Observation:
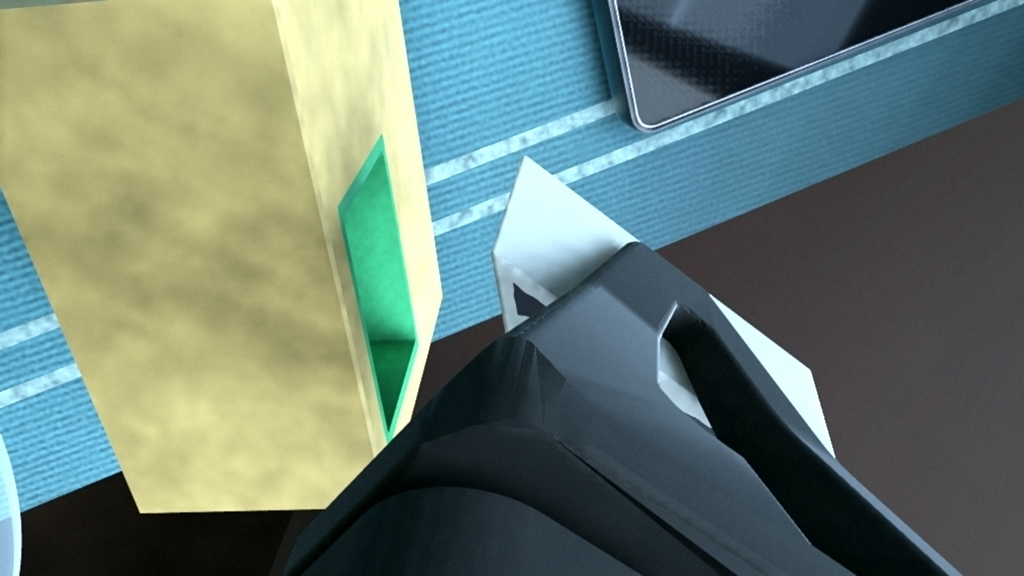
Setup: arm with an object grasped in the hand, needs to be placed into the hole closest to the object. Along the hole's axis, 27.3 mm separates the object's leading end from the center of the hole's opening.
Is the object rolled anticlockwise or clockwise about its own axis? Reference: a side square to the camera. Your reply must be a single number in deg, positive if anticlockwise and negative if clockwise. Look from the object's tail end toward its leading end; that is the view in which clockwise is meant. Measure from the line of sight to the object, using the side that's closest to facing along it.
34

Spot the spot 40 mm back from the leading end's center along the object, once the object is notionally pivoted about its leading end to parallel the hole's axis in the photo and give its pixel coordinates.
[822, 315]

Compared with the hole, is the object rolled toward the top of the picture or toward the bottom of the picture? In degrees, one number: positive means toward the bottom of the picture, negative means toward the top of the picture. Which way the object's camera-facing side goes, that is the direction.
2

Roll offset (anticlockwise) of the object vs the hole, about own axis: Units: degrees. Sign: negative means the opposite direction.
2

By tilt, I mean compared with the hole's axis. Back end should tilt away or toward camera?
away

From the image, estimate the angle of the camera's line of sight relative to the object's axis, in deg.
80°

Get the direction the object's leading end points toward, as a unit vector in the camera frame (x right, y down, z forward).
[-0.98, 0.05, 0.20]

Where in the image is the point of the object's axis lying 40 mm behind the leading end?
[830, 314]

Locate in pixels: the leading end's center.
[529, 328]

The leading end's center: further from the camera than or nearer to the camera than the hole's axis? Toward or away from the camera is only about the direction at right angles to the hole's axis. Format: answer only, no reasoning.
Nearer

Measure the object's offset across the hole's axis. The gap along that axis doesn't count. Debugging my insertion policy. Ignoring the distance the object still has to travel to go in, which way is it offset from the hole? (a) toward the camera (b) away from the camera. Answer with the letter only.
a

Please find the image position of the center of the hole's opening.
[385, 289]

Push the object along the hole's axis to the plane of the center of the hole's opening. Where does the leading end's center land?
[340, 336]

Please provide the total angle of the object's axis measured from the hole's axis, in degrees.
6°
